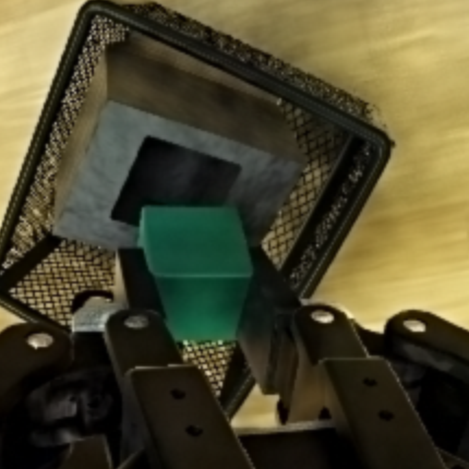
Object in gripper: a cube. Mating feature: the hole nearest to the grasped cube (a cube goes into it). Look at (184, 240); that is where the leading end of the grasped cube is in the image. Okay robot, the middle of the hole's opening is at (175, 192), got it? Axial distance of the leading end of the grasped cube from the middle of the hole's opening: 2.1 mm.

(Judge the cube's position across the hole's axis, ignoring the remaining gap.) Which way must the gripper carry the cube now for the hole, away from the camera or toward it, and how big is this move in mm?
Toward the camera, 14.5 mm.
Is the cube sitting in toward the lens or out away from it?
out
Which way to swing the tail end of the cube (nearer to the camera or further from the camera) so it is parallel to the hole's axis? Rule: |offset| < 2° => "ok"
Nearer
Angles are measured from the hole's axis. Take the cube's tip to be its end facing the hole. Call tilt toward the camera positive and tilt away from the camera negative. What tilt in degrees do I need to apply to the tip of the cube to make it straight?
-5.6°
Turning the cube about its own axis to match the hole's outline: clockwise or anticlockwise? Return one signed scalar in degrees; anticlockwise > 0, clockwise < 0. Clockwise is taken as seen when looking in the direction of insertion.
-17.0
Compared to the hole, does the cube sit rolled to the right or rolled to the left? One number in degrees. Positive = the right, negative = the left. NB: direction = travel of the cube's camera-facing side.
-17.0
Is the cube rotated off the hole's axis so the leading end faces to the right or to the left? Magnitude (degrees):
Left, 0.2°
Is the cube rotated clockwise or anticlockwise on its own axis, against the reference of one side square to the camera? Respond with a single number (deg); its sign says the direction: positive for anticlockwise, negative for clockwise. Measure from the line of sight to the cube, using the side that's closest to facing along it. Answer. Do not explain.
-15.0
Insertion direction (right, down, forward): [0.01, -0.53, 0.85]
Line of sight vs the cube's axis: 44.2°
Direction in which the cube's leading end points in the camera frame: [-0.01, -0.61, 0.79]
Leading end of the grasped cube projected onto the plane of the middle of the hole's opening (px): (183, 235)
